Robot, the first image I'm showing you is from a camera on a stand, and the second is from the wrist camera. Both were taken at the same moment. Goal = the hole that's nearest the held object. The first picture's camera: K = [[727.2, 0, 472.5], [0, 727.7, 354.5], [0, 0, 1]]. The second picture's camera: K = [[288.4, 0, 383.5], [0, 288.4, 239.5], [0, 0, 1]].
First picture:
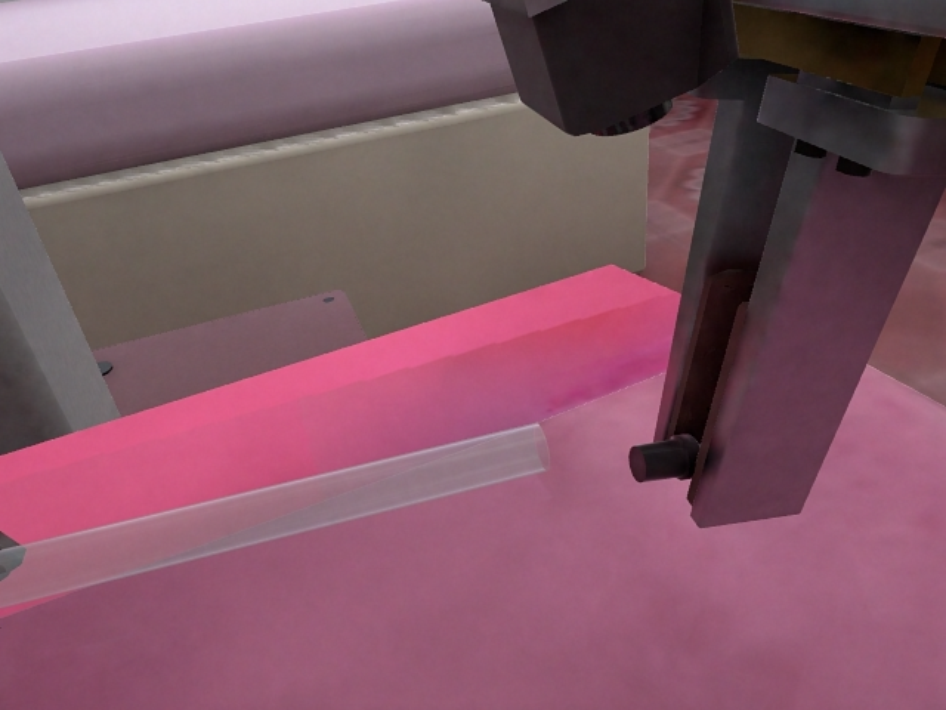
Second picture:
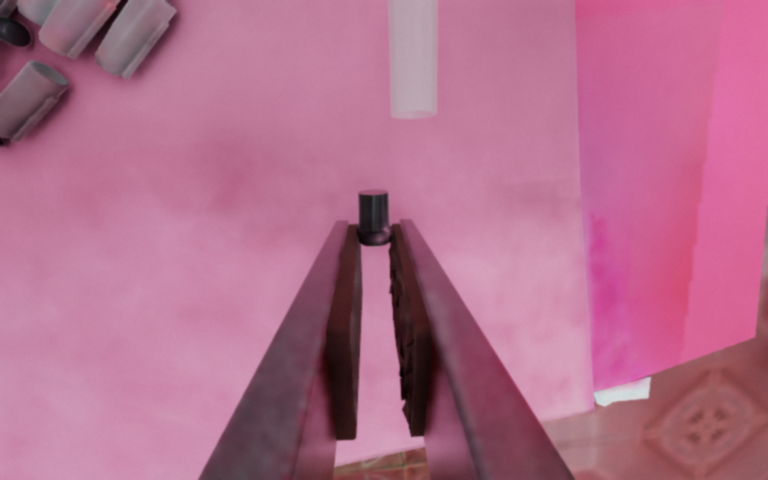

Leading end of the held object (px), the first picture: (637, 464)
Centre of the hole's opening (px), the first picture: (541, 446)
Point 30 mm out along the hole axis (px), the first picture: (681, 412)
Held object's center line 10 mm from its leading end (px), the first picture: (684, 456)
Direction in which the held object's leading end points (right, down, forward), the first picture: [-0.97, 0.11, -0.24]
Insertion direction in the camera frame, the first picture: [-0.96, 0.21, -0.19]
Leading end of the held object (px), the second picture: (373, 192)
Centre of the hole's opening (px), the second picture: (413, 114)
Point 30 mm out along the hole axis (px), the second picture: (415, 252)
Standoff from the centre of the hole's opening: 1.58 cm
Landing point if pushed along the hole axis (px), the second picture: (369, 117)
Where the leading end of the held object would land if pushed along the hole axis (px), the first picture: (558, 484)
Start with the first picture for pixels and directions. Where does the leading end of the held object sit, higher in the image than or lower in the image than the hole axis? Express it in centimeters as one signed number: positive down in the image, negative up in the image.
0.76
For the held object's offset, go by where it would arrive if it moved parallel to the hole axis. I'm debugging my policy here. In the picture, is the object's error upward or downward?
Downward
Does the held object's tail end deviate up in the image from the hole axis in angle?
No
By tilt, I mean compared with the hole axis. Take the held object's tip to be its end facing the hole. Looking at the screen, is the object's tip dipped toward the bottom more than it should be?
No
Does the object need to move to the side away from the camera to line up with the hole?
Yes
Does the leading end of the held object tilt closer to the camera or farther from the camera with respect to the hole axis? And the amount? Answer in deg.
4° closer
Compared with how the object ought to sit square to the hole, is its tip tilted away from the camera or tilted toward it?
Toward it
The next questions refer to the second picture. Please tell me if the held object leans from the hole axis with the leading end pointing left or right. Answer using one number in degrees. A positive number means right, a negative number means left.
1
